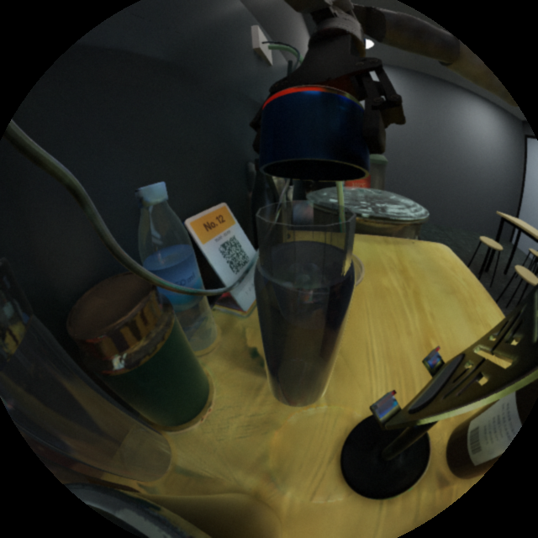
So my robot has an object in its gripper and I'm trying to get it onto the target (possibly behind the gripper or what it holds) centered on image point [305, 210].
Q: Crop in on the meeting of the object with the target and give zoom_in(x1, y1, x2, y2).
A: zoom_in(190, 40, 390, 240)
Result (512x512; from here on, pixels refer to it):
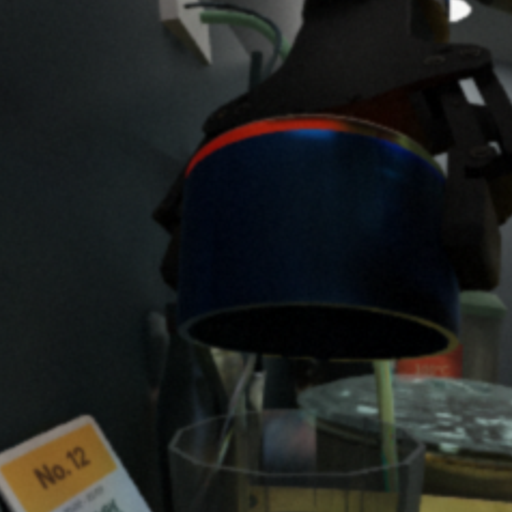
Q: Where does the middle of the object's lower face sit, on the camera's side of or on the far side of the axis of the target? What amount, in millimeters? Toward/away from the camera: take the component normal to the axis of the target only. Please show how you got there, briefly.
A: Leading end at (318, 338), target at (296, 435)
Gap along the axis ≈ 21.0 mm
Pushed straight on, it lands at (318, 427)
Its miss has a component of 8.2 px away from the camera
Scale that way ≈ 1.07 px/mm
Offset = 8.2 / 1.07 = 7.7 mm
=> Far side, 7.7 mm
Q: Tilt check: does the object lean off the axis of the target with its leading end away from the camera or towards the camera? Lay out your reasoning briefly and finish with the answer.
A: If it were straight, the object would be seen about 86° from end-on
It's seen about 101° from end-on
Its top leans 101 - 86 = 15° away from the camera, so its leading end points towards the camera
=> Towards
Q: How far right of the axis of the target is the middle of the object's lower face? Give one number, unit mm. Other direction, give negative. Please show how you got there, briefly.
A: Leading end at (318, 338), target at (296, 435)
Gap along the axis ≈ 21.0 mm
Pushed straight on, it lands at (318, 427)
Its miss has a component of 22.1 px right
Scale that way ≈ 4.39 px/mm
Offset = 22.1 / 4.39 = 5.0 mm
=> 5.0
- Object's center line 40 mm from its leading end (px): (316, 182)
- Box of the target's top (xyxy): [170, 409, 423, 475]
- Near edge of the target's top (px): (292, 476)
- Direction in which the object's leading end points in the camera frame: [-0.02, 0.96, 0.27]
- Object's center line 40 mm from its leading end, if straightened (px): (310, 166)
